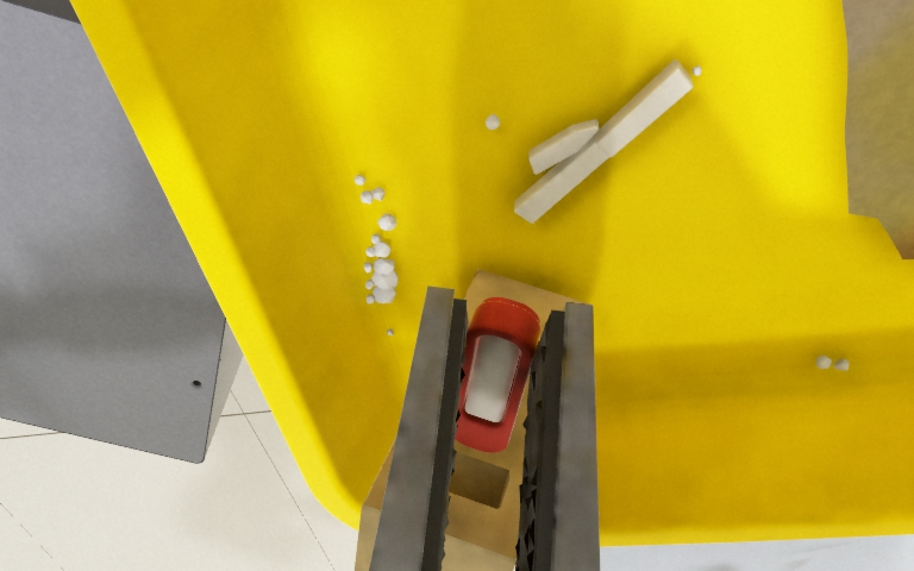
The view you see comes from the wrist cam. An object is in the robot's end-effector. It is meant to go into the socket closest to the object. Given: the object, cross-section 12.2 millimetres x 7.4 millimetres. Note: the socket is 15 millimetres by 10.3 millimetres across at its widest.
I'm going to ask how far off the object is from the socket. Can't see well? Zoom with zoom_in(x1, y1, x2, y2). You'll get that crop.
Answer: zoom_in(240, 210, 600, 570)
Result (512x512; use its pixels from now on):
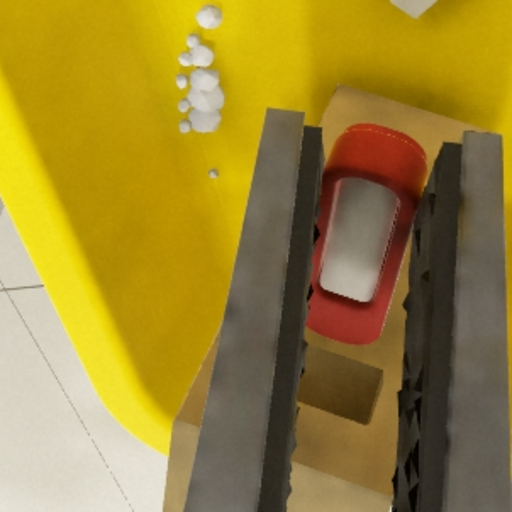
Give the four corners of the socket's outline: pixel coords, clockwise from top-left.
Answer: [291, 337], [387, 371], [368, 426], [268, 391]
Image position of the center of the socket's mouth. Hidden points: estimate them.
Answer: [328, 381]
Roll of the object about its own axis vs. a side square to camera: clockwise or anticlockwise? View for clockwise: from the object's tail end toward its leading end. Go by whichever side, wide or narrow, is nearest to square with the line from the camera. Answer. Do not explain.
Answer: clockwise
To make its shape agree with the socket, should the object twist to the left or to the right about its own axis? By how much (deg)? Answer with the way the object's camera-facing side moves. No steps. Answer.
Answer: left, 2°
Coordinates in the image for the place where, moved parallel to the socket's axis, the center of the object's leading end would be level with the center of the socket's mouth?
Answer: [327, 370]
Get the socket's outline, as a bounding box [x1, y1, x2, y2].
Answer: [268, 337, 387, 426]
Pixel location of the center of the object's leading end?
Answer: [340, 319]
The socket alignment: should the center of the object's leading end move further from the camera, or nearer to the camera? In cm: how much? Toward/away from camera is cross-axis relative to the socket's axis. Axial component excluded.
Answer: nearer, 0.18 cm
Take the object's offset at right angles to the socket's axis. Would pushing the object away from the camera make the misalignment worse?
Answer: Yes
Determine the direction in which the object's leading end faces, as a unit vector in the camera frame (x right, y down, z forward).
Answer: [-0.10, 0.64, 0.76]
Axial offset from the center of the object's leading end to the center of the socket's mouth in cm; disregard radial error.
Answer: 1.18 cm
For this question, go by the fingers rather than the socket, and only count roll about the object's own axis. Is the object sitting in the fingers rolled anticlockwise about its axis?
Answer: no
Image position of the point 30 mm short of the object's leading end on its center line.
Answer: [370, 192]
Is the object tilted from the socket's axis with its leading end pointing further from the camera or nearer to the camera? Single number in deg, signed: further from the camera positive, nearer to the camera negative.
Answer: 9
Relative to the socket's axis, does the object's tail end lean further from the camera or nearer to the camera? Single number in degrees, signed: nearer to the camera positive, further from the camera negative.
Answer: 9
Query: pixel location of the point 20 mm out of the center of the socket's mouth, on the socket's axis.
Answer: [351, 291]
